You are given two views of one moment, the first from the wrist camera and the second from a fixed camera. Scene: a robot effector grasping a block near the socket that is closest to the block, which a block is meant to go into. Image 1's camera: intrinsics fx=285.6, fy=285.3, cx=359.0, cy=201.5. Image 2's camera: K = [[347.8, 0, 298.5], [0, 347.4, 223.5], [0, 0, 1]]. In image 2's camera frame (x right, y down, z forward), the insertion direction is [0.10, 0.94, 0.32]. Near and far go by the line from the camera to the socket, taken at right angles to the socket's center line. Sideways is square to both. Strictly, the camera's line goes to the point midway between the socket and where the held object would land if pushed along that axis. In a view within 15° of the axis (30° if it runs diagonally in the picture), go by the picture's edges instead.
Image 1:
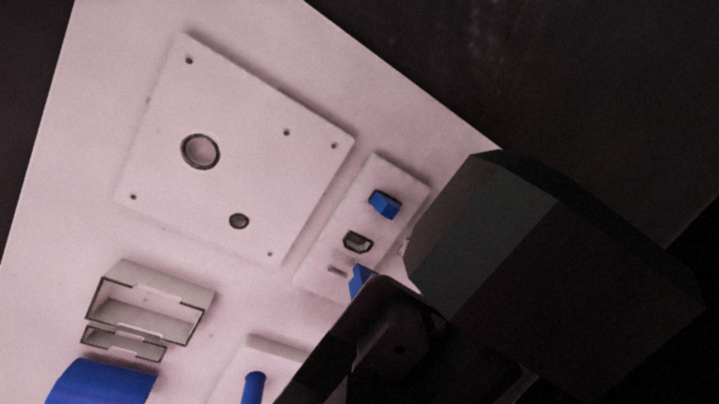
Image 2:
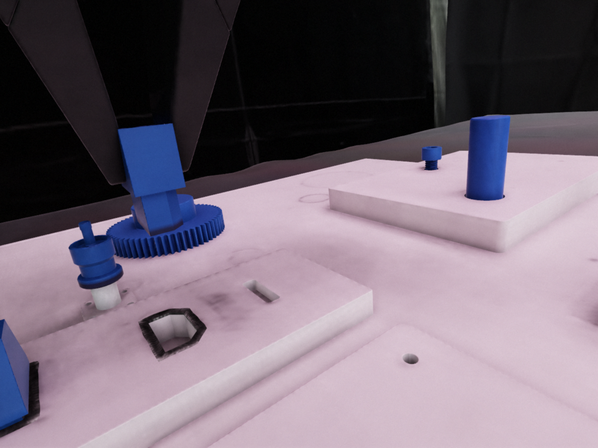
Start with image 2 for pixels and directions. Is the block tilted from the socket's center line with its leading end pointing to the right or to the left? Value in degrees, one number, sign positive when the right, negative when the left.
0
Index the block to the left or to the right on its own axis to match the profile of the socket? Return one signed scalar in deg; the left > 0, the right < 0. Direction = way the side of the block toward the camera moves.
-4
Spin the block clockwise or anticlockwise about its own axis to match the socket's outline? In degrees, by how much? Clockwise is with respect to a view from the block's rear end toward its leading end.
anticlockwise, 4°
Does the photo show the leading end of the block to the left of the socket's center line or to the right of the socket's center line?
right
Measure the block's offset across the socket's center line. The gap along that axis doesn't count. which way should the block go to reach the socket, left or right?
left
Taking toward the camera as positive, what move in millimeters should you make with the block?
4.5 mm
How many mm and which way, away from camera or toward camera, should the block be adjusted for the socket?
4.5 mm toward the camera.
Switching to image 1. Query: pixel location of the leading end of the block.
[364, 273]
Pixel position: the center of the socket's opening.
[357, 243]
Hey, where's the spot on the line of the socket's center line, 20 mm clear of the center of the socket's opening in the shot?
[361, 258]
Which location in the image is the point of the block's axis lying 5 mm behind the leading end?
[365, 277]
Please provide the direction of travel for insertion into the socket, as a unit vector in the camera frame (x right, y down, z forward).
[-0.14, -0.38, 0.91]
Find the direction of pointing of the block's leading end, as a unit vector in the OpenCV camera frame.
[-0.14, -0.38, 0.91]
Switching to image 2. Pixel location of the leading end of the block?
[161, 224]
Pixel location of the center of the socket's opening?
[173, 328]
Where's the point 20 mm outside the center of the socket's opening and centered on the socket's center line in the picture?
[156, 263]
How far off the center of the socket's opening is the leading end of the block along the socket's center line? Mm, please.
28.9 mm
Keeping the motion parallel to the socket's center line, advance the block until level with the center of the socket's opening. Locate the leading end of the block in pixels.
[183, 316]
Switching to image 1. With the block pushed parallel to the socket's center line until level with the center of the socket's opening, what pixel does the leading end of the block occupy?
[358, 249]
